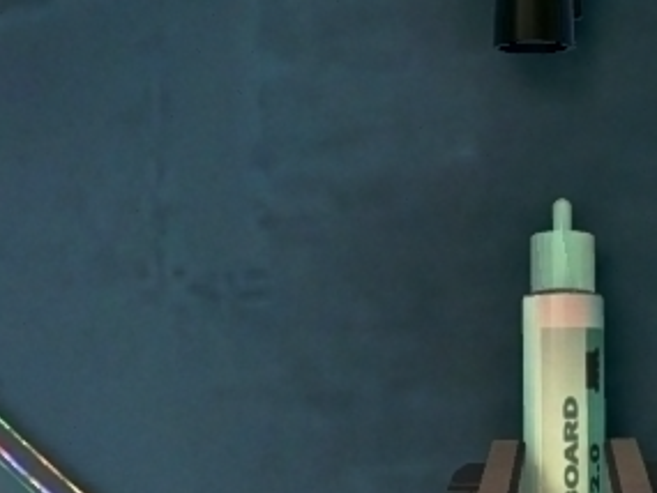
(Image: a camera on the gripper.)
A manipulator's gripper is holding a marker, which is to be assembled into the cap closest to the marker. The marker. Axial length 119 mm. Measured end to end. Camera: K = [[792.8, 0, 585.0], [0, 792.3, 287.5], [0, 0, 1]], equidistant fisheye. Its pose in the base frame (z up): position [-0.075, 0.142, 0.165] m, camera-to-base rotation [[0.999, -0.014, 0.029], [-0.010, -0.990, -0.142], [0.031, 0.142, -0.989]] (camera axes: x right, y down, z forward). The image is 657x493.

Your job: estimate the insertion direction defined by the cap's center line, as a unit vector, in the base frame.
[0.00, 1.00, 0.00]
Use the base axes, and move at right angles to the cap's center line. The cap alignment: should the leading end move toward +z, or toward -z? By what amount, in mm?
Unclear from this view: somewhere between 3.0 mm -z and 9.0 mm +z. I'd look again from closer, or from another side.
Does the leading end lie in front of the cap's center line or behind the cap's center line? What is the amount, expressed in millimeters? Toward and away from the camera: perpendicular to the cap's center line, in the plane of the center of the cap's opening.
Can't tell exactly from this view: probably between 2.0 mm behind and 14.0 mm behind. A closer look or another angle would help.
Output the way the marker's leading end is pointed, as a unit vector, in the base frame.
[0.00, 0.96, -0.26]
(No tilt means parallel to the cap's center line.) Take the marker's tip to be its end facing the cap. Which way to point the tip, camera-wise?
Toward the camera.
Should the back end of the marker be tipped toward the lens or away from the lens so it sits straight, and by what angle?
Away from the lens, 15°
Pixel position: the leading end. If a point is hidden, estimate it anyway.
(562, 198)
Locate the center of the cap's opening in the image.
(533, 48)
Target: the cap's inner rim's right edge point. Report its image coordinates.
(568, 47)
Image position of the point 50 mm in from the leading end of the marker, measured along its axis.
(565, 448)
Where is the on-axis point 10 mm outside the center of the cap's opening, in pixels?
(533, 98)
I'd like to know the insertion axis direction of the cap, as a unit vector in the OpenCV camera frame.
[-0.01, -0.99, -0.14]
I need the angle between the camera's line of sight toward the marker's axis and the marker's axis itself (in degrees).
76°
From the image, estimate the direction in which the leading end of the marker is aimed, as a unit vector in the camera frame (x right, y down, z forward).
[-0.01, -0.99, 0.12]
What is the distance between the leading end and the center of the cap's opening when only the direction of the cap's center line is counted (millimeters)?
30.2 mm
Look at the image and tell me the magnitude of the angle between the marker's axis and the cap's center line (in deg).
15°
